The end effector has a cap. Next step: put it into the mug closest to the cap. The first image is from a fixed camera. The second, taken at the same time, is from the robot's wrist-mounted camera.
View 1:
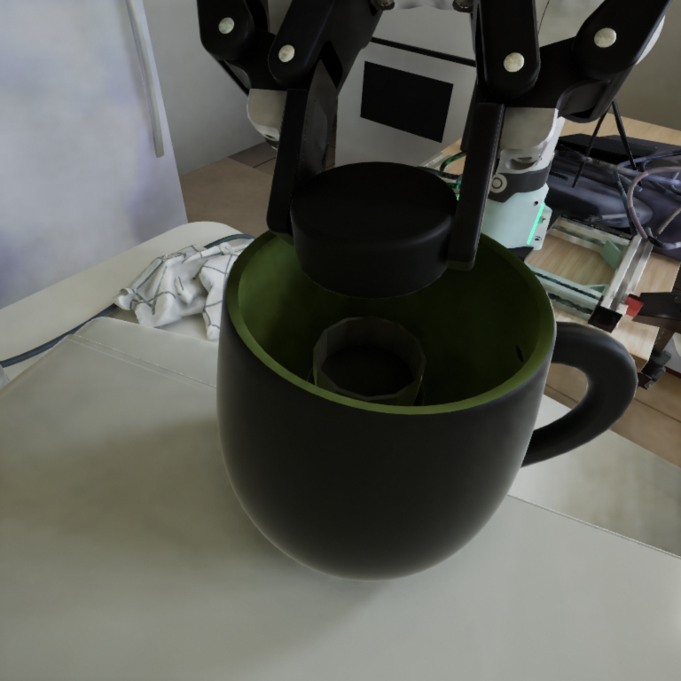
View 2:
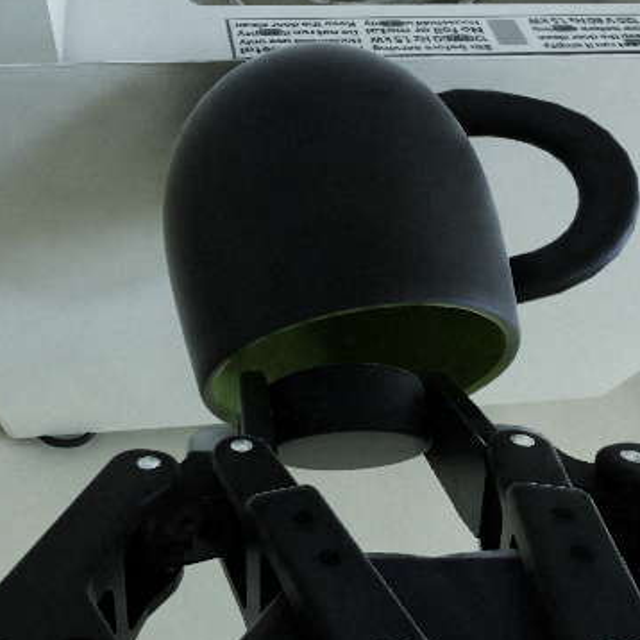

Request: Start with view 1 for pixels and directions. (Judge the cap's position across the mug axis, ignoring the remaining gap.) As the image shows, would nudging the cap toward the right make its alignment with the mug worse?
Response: No
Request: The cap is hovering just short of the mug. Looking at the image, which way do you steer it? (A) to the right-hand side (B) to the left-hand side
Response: A
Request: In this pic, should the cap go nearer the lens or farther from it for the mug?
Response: Nearer
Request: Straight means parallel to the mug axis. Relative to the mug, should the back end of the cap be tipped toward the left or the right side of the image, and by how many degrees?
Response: Toward the right side, 5.6 degrees
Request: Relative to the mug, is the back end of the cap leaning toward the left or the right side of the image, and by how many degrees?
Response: Toward the left side, 5.6 degrees
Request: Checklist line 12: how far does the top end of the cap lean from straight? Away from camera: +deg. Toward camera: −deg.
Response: -2.2°
